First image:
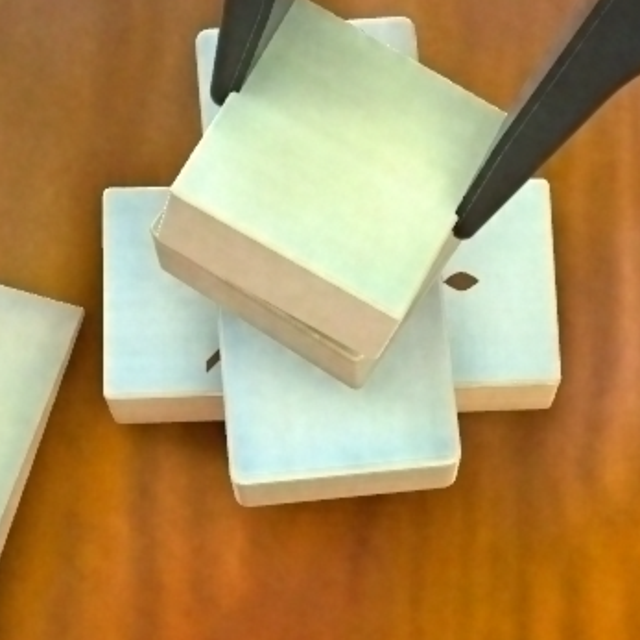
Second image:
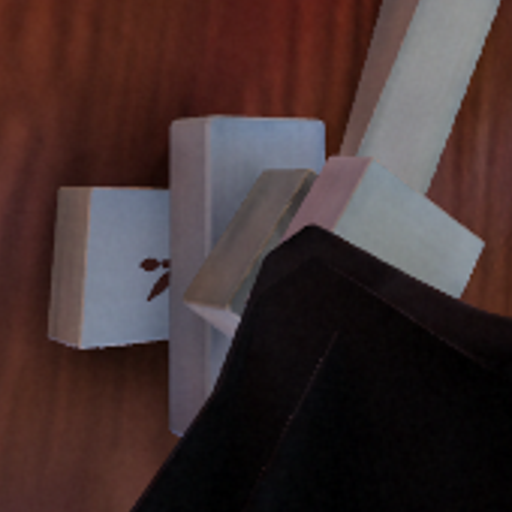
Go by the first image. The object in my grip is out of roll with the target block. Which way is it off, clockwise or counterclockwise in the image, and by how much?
Counterclockwise, by 5°.
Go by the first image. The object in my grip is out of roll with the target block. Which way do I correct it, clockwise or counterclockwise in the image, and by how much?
Clockwise, by 5°.
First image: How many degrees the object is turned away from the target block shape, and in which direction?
5° counterclockwise
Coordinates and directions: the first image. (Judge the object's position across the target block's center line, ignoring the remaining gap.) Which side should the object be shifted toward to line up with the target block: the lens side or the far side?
the far side
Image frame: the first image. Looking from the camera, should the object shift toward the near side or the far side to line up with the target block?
Far side
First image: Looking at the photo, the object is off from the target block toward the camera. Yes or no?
Yes
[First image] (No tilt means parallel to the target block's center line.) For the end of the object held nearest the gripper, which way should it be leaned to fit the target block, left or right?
left
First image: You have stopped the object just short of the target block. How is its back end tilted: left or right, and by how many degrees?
Right, 11°
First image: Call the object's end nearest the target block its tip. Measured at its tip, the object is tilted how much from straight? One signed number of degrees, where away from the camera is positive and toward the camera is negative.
-4°
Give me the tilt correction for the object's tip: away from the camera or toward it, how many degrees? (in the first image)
Away from the camera, 4°
